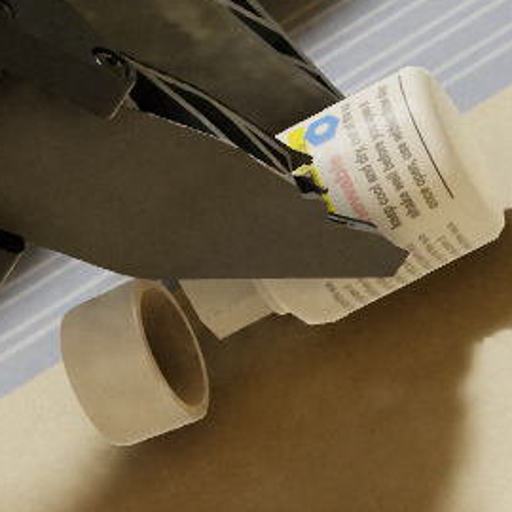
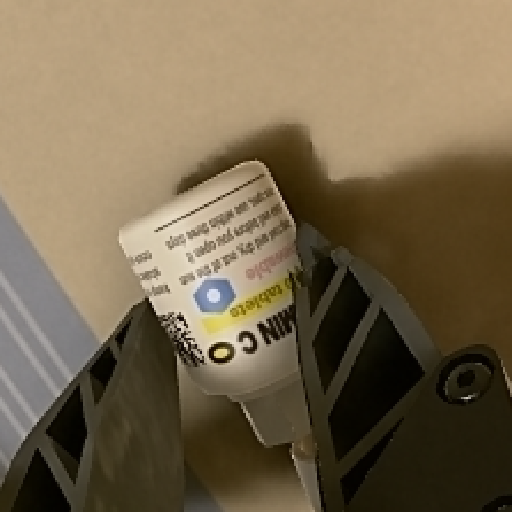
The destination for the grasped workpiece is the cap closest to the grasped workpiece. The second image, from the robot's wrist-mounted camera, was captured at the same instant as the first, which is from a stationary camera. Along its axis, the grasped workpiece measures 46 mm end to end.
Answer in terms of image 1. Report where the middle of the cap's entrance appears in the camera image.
(172, 346)
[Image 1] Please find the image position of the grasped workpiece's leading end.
(195, 285)
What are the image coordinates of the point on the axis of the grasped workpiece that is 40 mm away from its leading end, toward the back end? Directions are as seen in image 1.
(431, 163)
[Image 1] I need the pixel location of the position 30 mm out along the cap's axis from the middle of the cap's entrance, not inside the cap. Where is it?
(351, 272)
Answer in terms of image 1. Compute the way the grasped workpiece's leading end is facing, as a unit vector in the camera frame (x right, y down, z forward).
[-0.87, 0.45, 0.20]
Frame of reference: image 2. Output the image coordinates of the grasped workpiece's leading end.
(302, 420)
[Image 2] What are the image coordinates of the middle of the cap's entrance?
(349, 430)
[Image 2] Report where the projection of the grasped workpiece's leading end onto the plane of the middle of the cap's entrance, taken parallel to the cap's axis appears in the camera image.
(311, 448)
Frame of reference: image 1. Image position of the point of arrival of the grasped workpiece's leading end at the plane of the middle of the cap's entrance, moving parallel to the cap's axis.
(161, 299)
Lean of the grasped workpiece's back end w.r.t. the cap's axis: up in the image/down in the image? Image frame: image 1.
Up
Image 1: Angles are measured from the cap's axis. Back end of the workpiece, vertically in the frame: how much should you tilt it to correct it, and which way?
4.5°, down
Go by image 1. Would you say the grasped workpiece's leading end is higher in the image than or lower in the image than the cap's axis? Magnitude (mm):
Higher, 7.1 mm
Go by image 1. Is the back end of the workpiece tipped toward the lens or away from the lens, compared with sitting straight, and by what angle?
Away from the lens, 6.4°
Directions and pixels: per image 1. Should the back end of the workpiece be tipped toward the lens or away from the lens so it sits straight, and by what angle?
Toward the lens, 6.4°
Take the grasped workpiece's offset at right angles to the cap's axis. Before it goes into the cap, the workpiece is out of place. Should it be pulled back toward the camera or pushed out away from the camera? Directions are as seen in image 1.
Pulled back
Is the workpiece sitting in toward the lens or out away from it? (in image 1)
out
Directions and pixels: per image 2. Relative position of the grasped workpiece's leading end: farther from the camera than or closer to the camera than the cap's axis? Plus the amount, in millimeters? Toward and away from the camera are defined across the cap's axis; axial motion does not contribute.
Closer, 2.3 mm
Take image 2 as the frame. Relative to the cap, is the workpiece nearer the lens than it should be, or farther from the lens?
Nearer
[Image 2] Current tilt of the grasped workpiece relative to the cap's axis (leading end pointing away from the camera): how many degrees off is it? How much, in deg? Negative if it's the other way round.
-1.5
